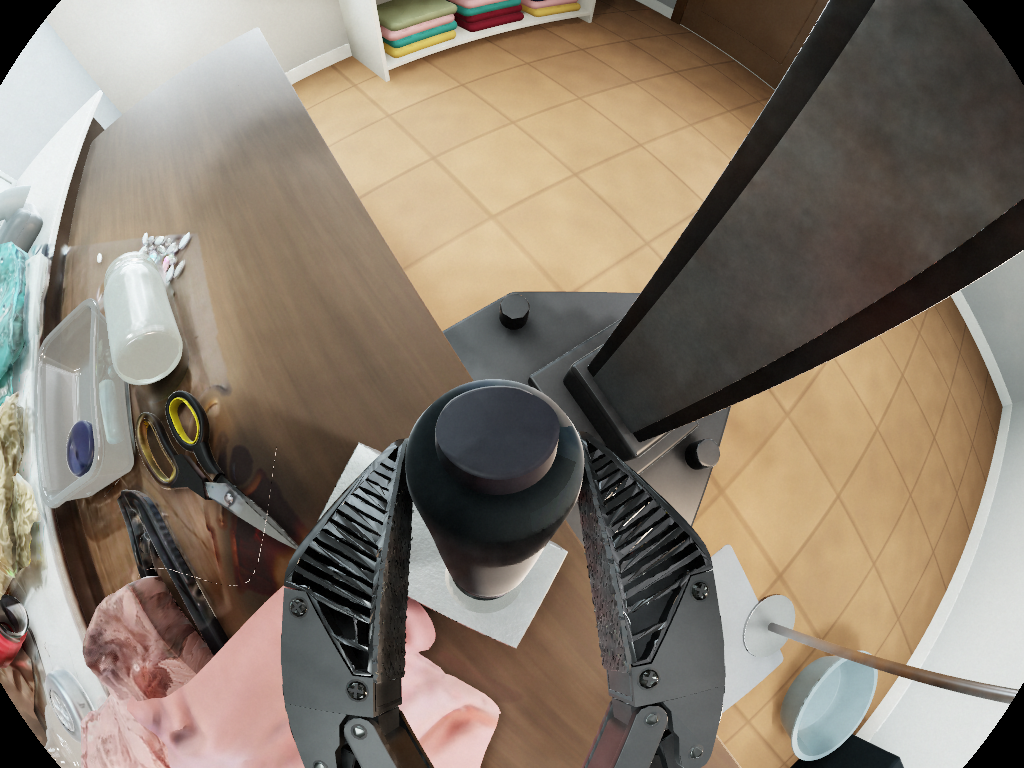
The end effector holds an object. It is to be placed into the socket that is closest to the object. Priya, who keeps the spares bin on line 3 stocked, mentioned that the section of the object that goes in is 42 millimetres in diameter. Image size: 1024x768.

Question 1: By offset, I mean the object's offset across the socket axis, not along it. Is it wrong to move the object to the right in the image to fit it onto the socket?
Yes

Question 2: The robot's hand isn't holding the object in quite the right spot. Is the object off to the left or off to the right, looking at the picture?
It's off to the right.

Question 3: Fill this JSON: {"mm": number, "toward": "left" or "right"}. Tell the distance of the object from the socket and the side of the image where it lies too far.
{"mm": 2.0, "toward": "right"}

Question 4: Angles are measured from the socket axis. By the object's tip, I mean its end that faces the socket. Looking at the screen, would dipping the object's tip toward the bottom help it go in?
No

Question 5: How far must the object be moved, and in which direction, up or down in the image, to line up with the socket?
8.9 mm down

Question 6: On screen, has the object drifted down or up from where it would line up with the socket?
Up
